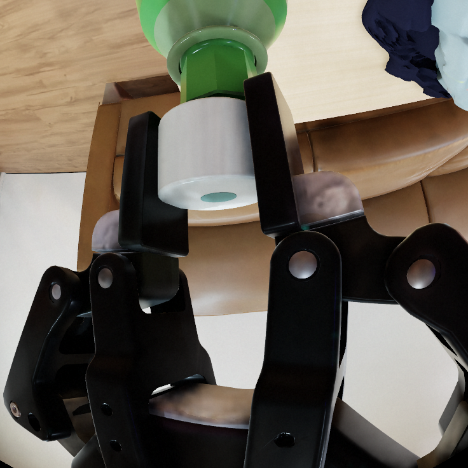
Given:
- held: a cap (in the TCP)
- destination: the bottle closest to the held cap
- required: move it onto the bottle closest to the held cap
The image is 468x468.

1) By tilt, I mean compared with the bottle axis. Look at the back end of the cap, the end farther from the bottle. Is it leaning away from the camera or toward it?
Away
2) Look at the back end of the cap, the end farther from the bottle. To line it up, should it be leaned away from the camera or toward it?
Toward it
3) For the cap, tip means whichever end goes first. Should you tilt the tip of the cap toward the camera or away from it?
away
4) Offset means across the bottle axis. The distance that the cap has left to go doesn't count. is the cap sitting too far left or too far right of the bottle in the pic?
too far left
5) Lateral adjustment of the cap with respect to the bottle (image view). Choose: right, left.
Right
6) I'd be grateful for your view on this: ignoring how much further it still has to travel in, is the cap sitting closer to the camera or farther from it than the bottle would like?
closer
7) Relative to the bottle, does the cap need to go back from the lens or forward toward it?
Back from the lens, 2.2 mm.
